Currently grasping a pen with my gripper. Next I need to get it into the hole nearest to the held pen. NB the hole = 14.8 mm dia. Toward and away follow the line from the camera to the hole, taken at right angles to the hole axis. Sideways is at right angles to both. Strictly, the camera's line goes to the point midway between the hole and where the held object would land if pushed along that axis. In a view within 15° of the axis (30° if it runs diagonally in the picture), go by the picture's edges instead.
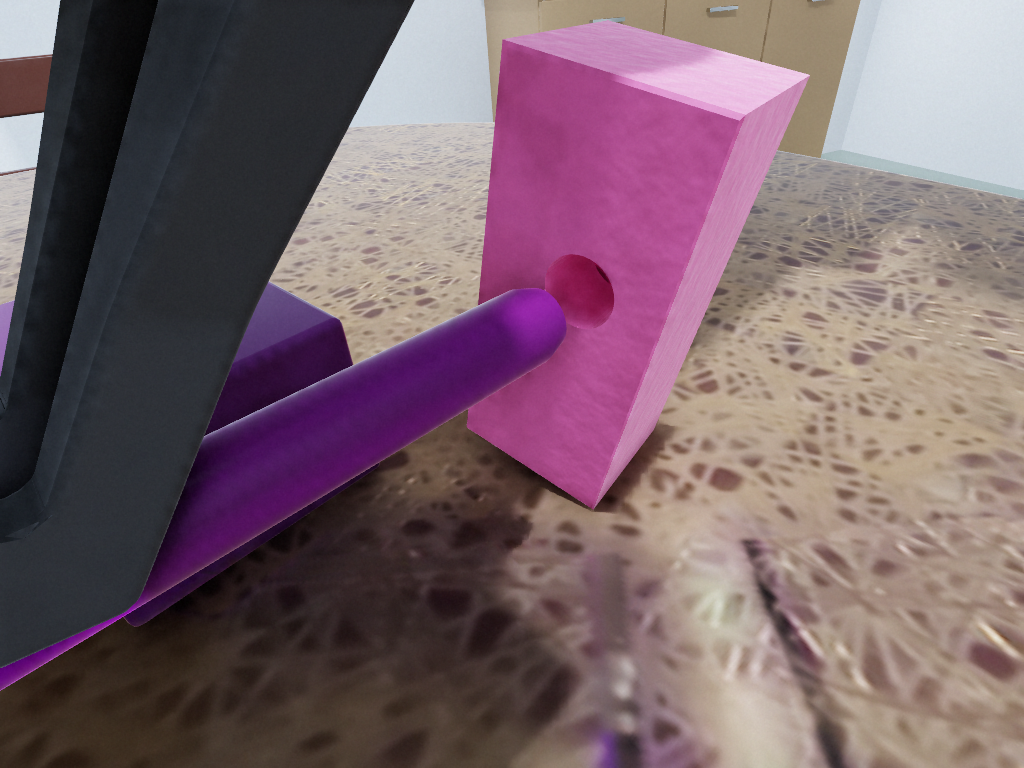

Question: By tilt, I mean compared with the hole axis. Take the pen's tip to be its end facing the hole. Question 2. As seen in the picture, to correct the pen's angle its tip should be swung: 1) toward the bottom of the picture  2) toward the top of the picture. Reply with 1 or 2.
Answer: 2
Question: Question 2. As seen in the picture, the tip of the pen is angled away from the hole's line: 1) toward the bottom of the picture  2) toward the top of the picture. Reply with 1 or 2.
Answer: 1
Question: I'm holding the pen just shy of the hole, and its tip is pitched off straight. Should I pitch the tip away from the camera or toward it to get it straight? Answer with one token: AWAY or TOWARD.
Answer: AWAY
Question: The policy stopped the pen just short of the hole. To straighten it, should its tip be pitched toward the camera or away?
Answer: Its tip should be pitched away from the camera.
